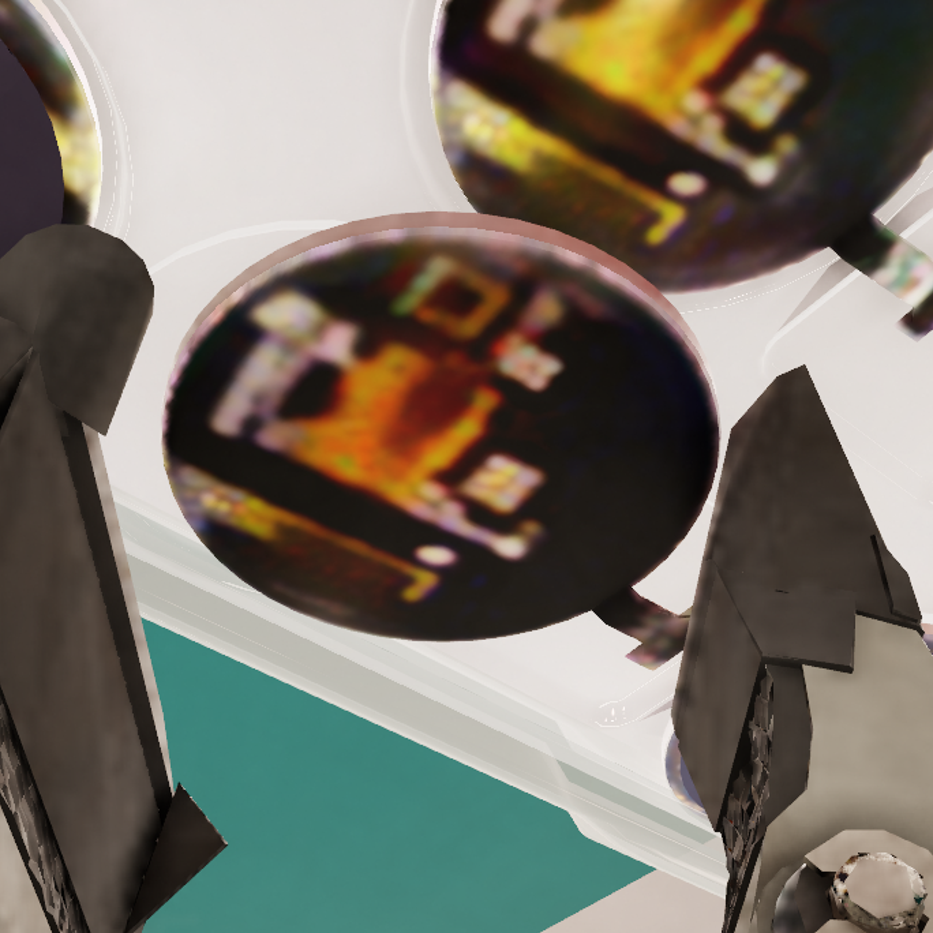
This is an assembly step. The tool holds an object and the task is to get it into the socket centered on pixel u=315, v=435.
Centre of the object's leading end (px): (440, 441)
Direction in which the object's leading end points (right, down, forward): [0.01, -0.80, 0.61]
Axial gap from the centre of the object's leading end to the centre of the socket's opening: 22 mm
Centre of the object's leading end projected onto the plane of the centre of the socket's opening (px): (423, 275)
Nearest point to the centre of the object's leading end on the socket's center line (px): (321, 599)
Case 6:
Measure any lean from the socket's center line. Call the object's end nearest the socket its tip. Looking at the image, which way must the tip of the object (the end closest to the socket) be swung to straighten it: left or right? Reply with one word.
left
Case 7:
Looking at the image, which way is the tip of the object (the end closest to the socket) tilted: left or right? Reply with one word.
right
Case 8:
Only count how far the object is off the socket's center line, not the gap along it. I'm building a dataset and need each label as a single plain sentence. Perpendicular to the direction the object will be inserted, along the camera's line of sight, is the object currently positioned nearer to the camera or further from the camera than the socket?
It is positioned nearer to the camera.
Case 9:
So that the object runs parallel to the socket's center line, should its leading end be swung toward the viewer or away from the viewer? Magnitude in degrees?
0°
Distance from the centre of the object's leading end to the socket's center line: 22 mm
